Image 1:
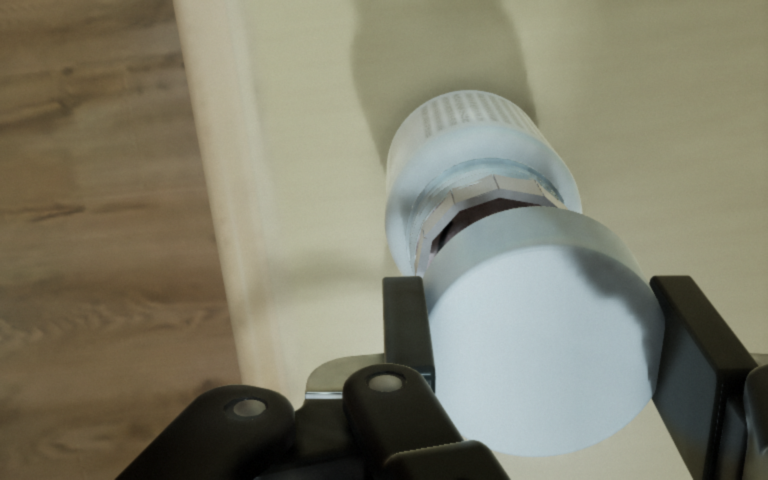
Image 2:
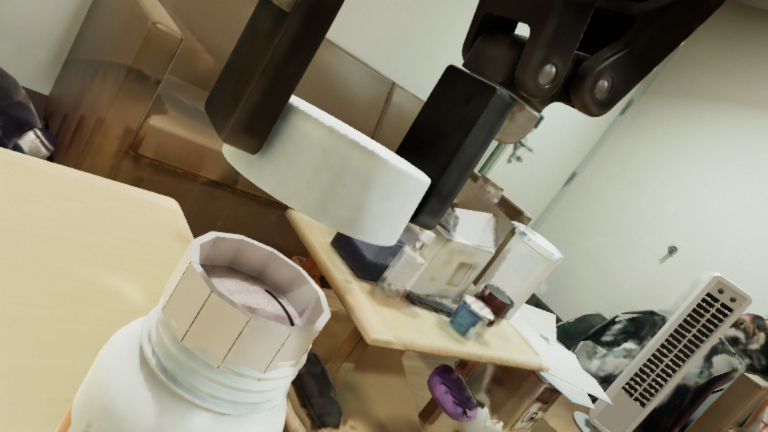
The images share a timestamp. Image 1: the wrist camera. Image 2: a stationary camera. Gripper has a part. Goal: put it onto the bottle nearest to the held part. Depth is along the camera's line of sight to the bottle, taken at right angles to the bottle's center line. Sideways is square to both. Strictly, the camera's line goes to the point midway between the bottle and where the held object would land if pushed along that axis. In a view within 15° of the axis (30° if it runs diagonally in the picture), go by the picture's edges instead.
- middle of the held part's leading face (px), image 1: (530, 311)
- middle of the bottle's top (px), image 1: (503, 272)
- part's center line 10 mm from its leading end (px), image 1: (537, 338)
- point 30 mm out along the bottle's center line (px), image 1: (522, 328)
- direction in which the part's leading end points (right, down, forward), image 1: [0.01, -0.42, 0.91]
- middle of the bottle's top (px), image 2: (263, 279)
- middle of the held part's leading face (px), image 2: (312, 194)
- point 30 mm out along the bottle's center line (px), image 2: (327, 178)
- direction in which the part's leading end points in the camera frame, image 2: [-0.50, 0.85, 0.16]
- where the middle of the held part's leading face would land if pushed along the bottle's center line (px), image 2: (257, 280)
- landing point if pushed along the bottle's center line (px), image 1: (513, 266)

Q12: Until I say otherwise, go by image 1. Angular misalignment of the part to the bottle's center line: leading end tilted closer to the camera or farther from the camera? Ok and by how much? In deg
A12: 6° closer

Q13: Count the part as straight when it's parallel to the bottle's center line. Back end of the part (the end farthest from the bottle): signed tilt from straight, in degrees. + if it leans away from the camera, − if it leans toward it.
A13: 6°

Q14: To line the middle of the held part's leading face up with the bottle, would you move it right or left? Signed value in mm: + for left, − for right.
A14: 2.5

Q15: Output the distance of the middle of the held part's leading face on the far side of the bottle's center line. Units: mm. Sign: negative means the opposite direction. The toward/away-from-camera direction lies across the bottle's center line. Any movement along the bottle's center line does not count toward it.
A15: -0.6

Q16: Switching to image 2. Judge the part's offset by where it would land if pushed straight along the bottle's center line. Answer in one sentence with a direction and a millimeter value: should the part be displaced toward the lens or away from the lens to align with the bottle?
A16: It should be displaced 2.3 mm away from the lens.

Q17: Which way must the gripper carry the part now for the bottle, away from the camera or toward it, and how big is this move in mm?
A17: Away from the camera, 2.3 mm.
